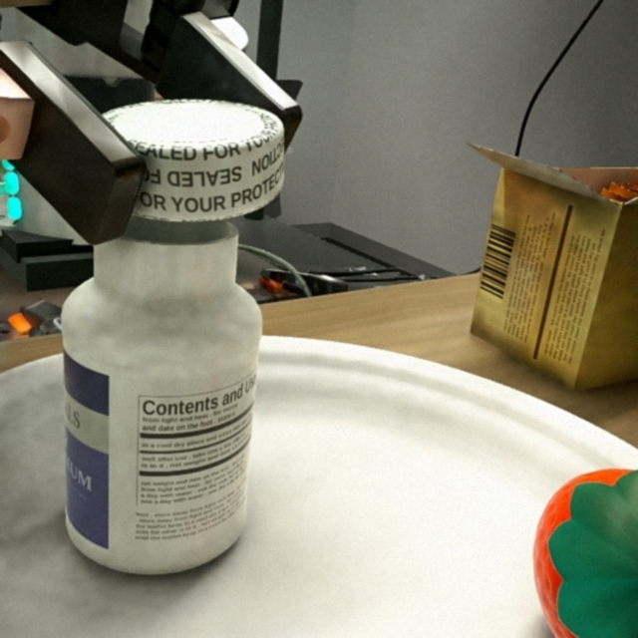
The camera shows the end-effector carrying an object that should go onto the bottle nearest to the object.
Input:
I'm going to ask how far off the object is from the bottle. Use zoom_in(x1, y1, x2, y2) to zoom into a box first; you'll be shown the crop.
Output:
zoom_in(50, 60, 410, 420)
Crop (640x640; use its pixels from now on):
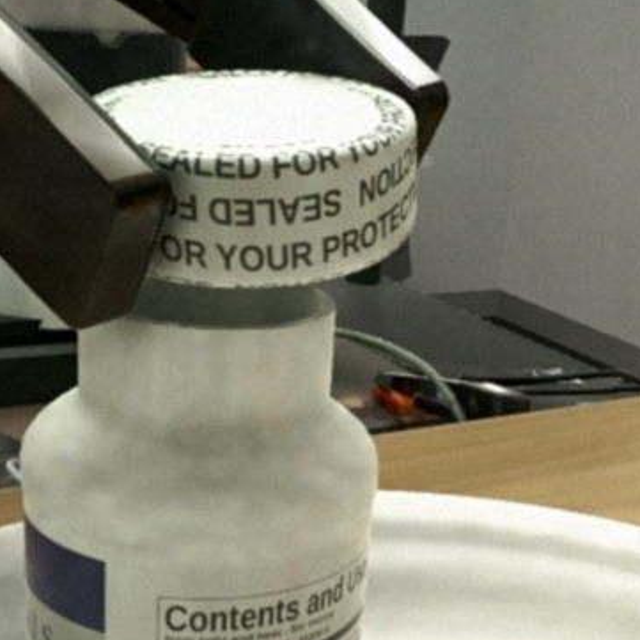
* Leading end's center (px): (254, 232)
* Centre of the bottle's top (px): (209, 294)
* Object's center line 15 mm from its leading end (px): (247, 109)
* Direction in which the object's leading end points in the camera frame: [-0.03, 0.87, 0.50]
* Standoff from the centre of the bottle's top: 9.1 mm
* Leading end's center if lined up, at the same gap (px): (211, 223)
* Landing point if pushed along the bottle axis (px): (250, 304)
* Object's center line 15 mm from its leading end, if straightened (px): (259, 106)
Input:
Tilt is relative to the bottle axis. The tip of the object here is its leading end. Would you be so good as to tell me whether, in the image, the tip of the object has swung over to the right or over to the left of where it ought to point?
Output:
It has swung 6° over to the right.
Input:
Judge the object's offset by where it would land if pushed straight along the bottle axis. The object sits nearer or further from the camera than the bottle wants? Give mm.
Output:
Nearer, 3.8 mm.
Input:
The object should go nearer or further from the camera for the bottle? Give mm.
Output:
Further, 3.8 mm.
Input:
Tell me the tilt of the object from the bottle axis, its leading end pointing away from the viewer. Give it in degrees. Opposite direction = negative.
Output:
8
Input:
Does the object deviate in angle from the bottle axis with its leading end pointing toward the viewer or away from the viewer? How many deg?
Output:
Away, 8°
